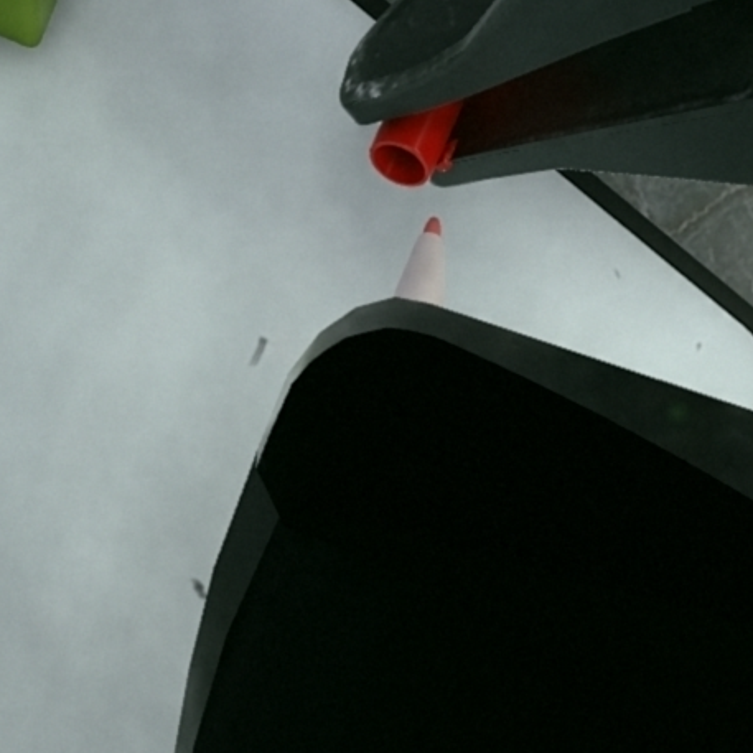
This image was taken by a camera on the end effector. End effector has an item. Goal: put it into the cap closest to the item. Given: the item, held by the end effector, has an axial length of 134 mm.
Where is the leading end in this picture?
[435, 218]
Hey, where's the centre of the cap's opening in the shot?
[399, 164]
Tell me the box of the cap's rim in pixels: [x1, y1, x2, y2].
[373, 144, 425, 183]
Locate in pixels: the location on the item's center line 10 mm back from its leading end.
[424, 271]
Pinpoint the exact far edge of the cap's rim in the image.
[393, 180]
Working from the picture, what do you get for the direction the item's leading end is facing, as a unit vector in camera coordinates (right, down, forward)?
[0.17, -0.93, 0.32]
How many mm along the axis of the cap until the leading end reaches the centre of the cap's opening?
5.4 mm
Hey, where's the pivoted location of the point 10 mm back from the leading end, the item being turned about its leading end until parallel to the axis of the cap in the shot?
[413, 270]
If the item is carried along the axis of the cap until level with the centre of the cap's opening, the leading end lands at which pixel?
[446, 191]
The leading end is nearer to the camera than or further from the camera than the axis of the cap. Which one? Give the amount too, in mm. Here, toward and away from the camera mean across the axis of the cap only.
0.8 mm further
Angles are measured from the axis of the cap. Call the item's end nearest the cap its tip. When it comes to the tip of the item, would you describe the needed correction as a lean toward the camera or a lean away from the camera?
Toward
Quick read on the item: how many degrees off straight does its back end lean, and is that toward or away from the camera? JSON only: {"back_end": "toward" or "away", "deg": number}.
{"back_end": "toward", "deg": 5}
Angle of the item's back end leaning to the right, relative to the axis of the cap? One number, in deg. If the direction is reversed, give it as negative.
10
